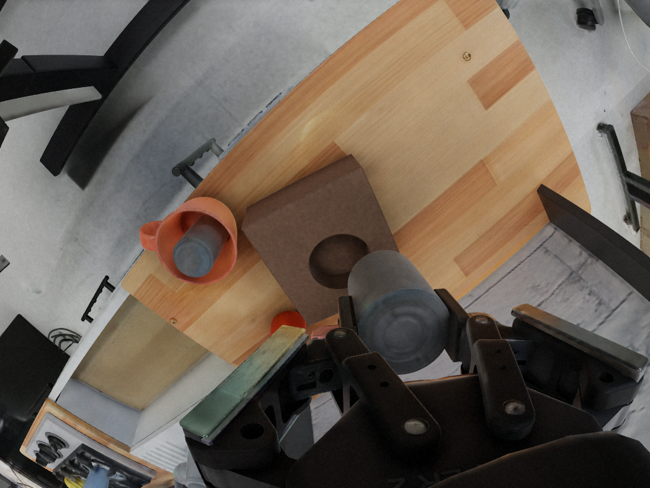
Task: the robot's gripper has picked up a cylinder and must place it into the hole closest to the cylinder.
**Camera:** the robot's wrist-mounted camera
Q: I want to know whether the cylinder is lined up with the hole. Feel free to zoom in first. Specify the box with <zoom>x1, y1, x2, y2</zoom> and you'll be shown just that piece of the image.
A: <zoom>240, 170, 480, 410</zoom>
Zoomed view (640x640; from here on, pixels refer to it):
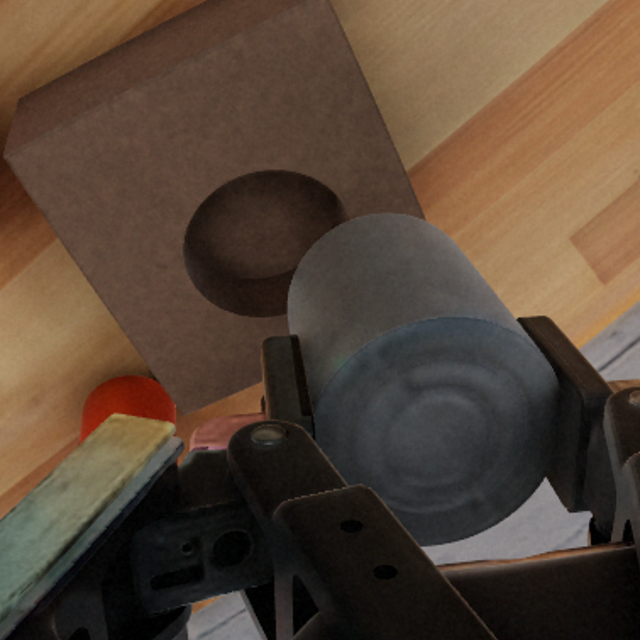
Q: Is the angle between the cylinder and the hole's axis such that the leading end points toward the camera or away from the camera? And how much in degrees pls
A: away, 15 deg
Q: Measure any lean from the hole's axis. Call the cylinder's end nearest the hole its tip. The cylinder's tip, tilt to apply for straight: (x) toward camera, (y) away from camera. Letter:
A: x
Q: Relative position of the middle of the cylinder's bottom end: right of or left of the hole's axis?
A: right
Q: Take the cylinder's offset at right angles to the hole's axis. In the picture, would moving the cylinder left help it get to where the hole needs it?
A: Yes
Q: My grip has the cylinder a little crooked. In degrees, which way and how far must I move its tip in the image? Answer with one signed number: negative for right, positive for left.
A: 2°
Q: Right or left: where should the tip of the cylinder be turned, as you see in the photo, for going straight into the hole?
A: left
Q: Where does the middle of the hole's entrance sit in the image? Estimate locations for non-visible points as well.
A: (268, 247)
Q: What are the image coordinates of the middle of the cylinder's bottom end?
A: (382, 304)
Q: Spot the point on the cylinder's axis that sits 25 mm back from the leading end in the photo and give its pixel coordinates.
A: (401, 349)
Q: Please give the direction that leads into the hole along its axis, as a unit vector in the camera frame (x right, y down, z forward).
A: [-0.11, -0.46, 0.88]
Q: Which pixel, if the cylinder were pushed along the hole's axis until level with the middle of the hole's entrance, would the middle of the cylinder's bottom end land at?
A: (345, 221)
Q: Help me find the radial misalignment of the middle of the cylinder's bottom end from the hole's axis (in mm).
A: 21.1 mm
